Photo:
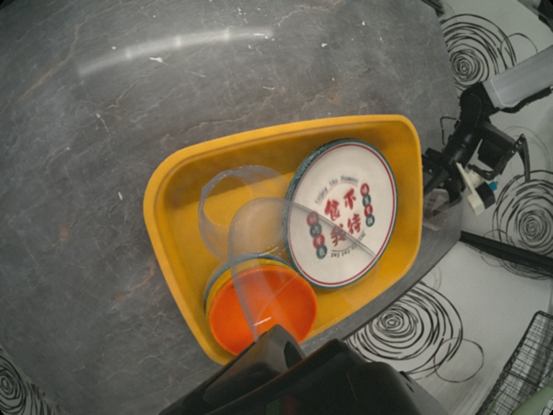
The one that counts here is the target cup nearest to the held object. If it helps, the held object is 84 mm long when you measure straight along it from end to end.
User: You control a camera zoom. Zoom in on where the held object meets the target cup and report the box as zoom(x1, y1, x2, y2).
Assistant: zoom(140, 110, 400, 370)
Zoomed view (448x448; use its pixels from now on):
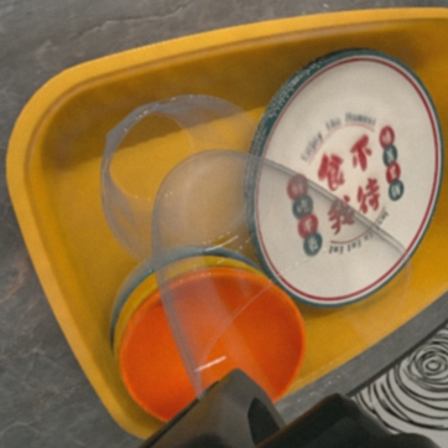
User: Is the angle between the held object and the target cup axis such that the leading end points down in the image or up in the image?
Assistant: up
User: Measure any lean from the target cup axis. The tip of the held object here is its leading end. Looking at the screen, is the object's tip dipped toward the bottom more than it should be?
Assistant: No
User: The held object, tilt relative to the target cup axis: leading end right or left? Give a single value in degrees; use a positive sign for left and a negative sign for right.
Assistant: 1
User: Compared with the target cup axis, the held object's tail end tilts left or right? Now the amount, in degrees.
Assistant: right, 1 degree
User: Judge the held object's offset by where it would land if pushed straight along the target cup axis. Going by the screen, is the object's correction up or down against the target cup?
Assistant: The correction is up on the screen.
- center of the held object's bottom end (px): (207, 198)
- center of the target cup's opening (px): (194, 188)
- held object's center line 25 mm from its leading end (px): (231, 231)
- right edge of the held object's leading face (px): (255, 192)
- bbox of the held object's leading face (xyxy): [154, 148, 255, 243]
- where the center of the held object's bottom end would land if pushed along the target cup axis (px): (200, 193)
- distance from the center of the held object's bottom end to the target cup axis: 4 mm
